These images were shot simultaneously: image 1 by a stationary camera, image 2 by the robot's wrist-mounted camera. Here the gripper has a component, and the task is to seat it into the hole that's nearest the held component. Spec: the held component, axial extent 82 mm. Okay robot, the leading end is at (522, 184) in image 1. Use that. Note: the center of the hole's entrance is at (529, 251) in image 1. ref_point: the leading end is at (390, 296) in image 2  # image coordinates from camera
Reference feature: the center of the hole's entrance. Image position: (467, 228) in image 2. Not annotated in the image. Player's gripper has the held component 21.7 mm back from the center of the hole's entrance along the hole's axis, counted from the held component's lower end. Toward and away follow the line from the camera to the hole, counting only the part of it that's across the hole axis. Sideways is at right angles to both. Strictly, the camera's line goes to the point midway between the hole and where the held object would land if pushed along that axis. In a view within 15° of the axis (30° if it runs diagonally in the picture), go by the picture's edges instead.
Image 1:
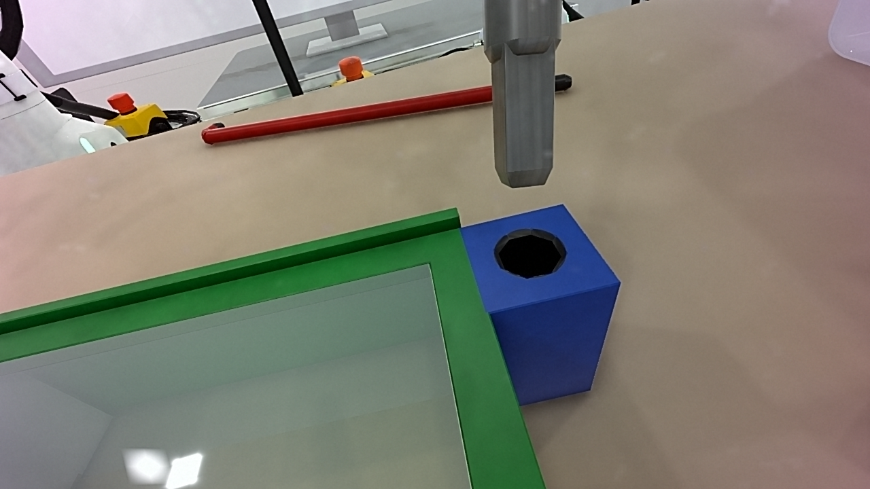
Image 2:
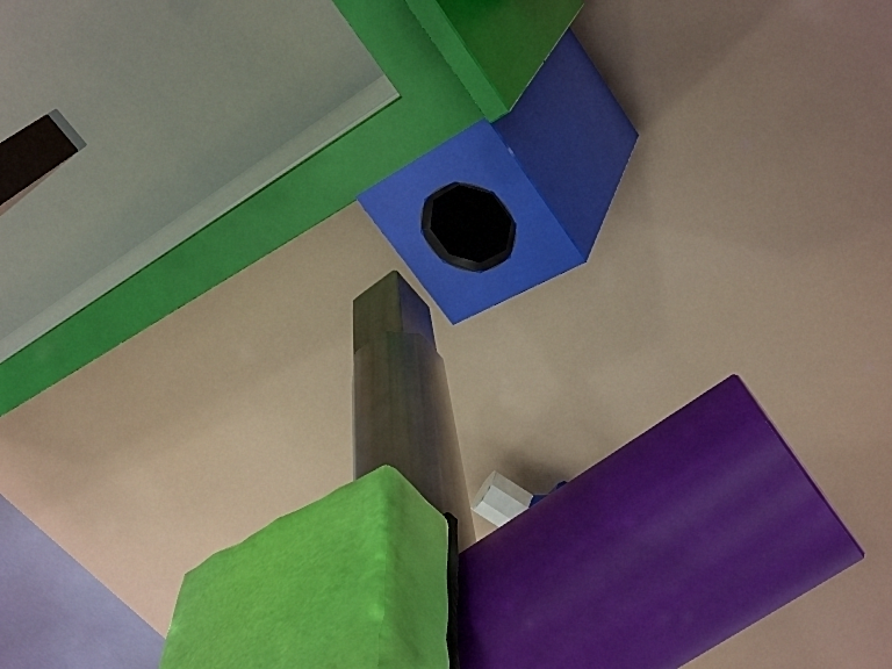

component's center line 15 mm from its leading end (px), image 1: (521, 93)
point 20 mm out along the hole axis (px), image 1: (529, 177)
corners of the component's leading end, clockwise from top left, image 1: (498, 183), (534, 180), (549, 185), (509, 189)
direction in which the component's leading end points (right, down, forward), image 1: [0.09, 0.95, 0.31]
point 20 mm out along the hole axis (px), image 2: (426, 294)
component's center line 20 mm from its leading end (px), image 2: (396, 363)
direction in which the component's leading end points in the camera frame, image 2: [-0.09, -0.46, 0.88]
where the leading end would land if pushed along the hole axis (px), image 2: (438, 225)
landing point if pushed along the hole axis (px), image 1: (523, 266)
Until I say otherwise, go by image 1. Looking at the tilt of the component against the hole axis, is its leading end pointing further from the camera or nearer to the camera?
nearer
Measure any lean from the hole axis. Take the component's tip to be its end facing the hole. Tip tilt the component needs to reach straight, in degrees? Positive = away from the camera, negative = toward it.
+25°
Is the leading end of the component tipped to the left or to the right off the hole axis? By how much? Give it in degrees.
0 degrees
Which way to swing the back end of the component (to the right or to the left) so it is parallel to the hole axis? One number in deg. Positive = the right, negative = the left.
0
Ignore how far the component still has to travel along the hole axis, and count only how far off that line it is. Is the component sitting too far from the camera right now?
No
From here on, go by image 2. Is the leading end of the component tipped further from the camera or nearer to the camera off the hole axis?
further
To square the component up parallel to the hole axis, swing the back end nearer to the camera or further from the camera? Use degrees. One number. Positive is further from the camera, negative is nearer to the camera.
19
